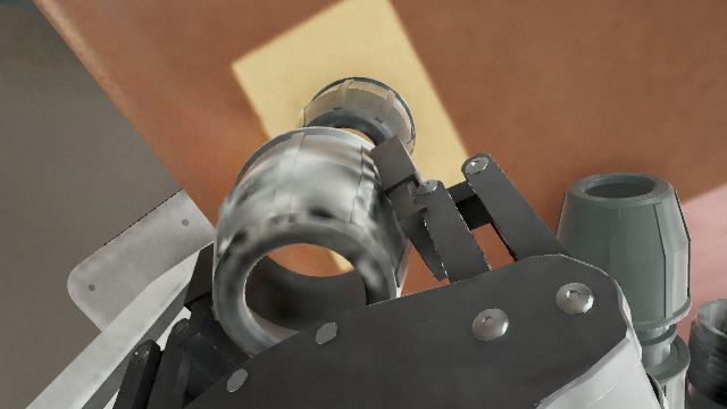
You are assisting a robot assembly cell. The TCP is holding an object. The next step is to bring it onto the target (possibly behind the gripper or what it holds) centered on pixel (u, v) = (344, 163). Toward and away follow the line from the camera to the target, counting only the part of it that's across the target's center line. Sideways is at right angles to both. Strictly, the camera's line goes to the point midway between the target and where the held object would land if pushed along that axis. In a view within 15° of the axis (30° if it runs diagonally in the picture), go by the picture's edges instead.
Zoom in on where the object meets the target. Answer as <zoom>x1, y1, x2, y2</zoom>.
<zoom>170, 40, 470, 340</zoom>
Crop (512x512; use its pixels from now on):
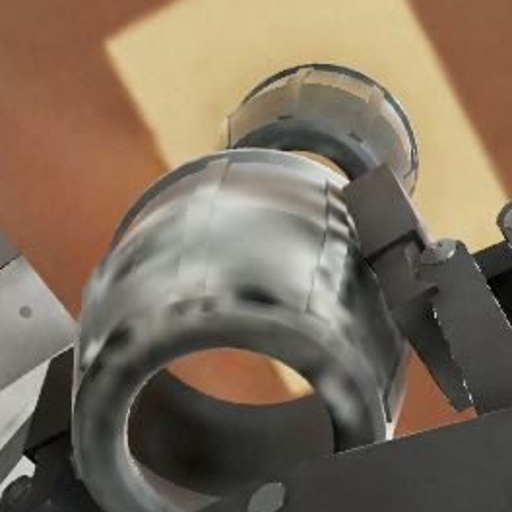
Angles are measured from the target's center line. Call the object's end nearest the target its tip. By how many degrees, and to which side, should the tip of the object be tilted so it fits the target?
6° to the right
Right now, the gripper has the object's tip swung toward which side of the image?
Left
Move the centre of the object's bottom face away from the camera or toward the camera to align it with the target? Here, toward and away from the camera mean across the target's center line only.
toward
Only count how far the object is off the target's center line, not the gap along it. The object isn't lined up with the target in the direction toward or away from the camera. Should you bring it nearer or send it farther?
Nearer
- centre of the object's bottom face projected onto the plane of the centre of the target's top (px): (283, 235)
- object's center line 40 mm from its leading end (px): (233, 421)
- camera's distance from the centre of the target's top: 16.5 cm
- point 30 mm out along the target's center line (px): (274, 260)
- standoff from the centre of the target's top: 31.7 mm
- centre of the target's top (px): (297, 211)
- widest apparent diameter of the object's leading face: 296 px
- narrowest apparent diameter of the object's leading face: 273 px
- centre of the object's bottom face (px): (255, 293)
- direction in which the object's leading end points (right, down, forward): [-0.02, -0.36, 0.93]
